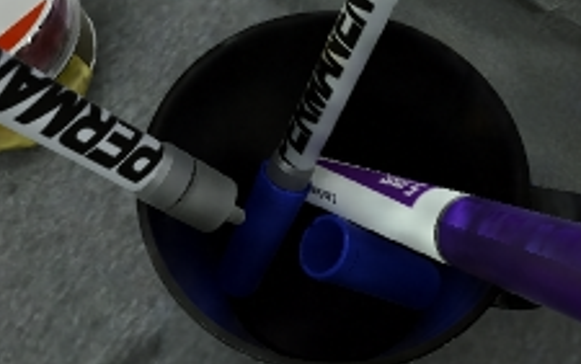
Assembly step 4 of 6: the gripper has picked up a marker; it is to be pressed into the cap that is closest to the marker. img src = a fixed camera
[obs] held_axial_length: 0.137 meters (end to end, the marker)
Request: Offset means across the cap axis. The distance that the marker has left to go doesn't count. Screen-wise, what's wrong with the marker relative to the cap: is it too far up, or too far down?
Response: It's too far down on the screen.
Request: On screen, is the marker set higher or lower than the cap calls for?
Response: lower
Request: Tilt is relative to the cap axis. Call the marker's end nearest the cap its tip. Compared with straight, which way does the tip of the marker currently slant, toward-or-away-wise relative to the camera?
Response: Toward the camera
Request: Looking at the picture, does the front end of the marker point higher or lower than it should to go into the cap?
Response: lower
